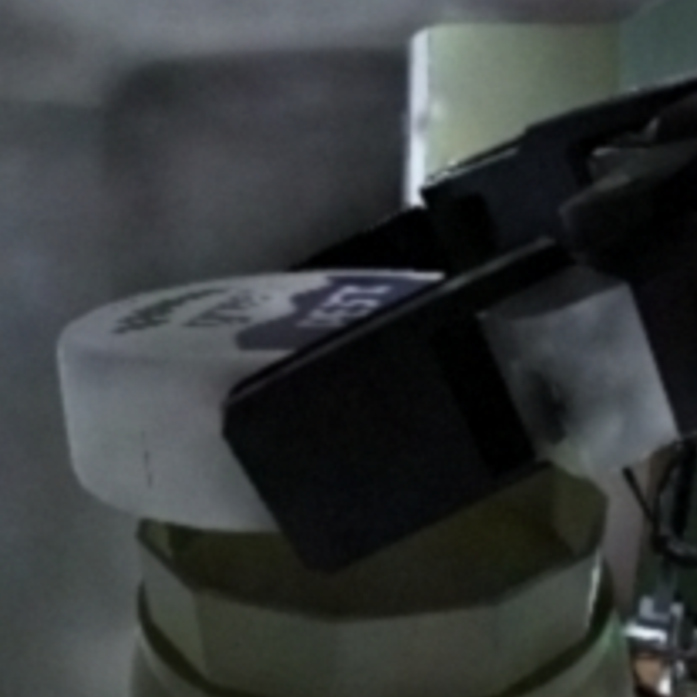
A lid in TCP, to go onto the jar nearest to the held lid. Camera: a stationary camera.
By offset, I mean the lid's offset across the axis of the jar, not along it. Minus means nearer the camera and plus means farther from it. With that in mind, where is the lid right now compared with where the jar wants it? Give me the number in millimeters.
+12.2 mm
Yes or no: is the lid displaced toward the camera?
No
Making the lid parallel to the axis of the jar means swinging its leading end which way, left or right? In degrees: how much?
0°
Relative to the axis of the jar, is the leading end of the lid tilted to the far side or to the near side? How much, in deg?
0°
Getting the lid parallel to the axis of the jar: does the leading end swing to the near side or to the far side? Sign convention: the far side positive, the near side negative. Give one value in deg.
0
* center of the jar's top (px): [371, 488]
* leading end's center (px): [314, 421]
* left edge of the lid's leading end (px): [84, 436]
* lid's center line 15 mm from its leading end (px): [310, 327]
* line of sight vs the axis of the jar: 66°
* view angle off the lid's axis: 71°
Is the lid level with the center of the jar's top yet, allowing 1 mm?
no
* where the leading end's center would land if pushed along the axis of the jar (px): [317, 460]
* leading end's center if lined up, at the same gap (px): [370, 446]
